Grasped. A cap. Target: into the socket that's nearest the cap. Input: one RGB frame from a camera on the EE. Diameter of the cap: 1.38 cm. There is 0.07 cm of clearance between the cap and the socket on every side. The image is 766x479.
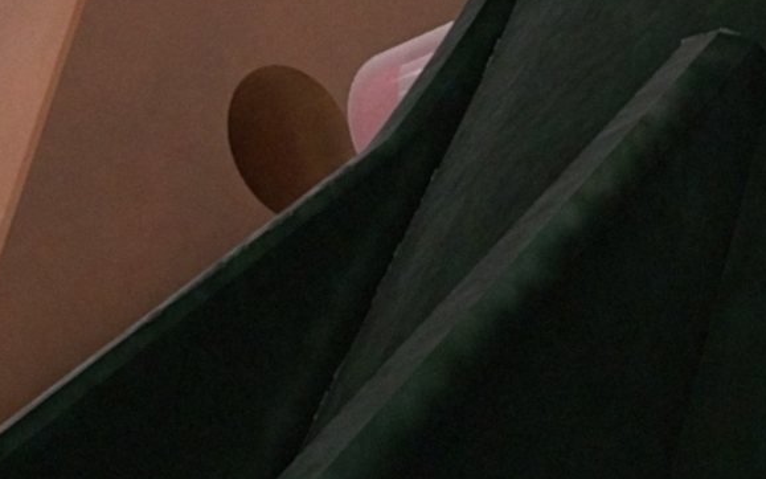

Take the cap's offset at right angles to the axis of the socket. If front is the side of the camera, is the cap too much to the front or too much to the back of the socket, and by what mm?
Too much to the back, 2 mm.

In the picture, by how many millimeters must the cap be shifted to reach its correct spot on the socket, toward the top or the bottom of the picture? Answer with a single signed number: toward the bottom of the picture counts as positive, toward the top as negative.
-3 mm

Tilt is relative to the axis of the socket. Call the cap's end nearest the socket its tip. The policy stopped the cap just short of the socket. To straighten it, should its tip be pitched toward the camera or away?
Its tip should be pitched toward the camera.
